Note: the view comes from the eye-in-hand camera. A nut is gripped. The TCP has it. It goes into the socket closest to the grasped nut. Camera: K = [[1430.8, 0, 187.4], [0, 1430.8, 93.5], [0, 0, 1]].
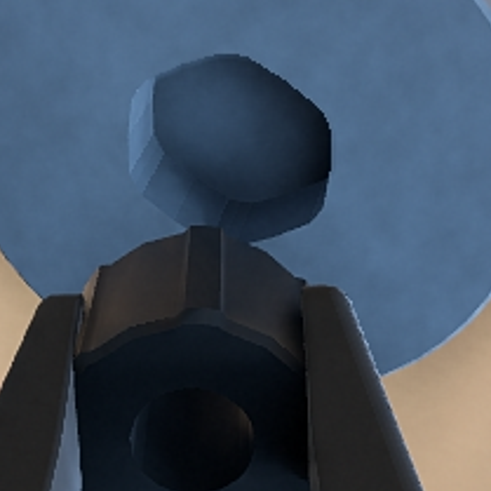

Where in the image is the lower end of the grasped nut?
(198, 334)

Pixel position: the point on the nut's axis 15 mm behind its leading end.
(193, 435)

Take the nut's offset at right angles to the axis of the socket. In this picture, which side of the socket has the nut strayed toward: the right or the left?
It has strayed toward the right.

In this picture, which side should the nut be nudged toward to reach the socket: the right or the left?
It should be nudged toward the left.

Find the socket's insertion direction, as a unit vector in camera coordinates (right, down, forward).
[0.25, -0.44, 0.86]

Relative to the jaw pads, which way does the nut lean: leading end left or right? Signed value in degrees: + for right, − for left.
0

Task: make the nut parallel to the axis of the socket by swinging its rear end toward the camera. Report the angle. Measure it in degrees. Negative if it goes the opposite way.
-10

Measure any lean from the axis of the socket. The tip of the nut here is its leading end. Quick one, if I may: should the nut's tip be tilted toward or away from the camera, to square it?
Toward

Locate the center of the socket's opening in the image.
(227, 153)

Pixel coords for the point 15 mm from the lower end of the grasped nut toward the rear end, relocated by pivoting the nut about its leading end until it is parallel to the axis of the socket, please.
(150, 449)

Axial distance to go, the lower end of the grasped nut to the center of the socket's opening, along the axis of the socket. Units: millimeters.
30.9 mm

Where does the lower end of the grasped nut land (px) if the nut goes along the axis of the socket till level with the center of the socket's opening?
(271, 161)
